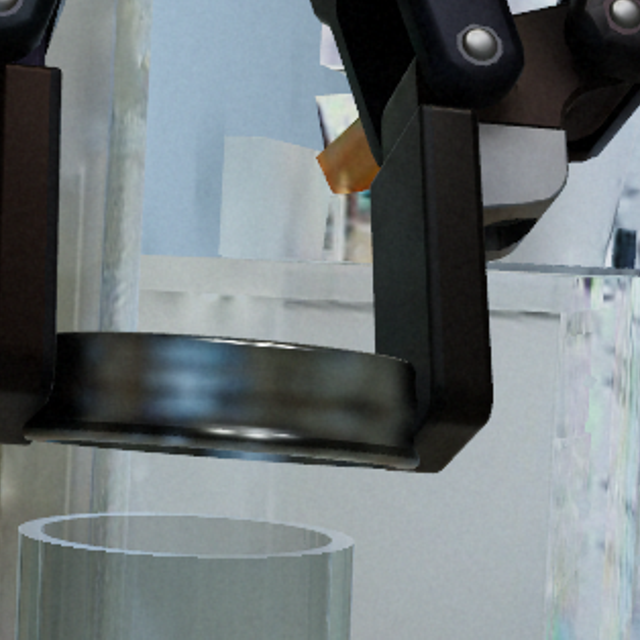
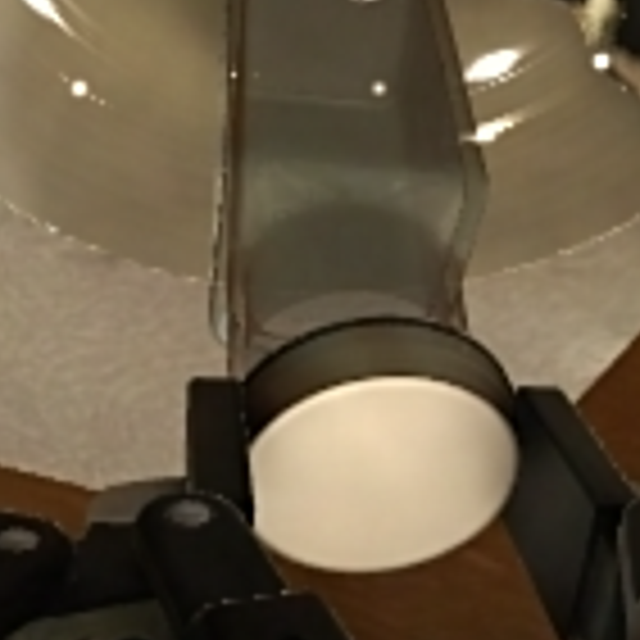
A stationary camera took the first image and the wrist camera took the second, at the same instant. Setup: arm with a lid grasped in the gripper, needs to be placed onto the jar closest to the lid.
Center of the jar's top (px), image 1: (186, 532)
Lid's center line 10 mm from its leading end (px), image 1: (226, 363)
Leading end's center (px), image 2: (369, 427)
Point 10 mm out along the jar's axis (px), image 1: (189, 442)
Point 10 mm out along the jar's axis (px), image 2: (353, 419)
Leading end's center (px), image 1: (219, 454)
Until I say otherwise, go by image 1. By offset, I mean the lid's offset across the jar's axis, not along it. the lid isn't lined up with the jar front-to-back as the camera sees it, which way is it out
forward, toward the camera
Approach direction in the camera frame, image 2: [0.06, -0.75, 0.66]
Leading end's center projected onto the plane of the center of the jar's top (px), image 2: (366, 381)
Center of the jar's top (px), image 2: (350, 368)
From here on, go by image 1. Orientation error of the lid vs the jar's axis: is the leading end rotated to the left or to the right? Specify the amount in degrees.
2° left
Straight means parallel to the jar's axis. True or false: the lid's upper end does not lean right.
false
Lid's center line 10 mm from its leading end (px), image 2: (378, 476)
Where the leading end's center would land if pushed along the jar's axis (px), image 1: (216, 536)
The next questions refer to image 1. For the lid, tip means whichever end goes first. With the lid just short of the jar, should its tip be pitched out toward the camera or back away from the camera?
Back away from the camera
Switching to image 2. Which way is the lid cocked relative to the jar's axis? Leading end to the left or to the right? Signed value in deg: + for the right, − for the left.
-5
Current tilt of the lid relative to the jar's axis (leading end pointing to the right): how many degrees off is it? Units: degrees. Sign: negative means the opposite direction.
-5
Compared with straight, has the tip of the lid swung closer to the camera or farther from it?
farther
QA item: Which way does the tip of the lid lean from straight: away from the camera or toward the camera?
The tip leans 5° away from the camera.
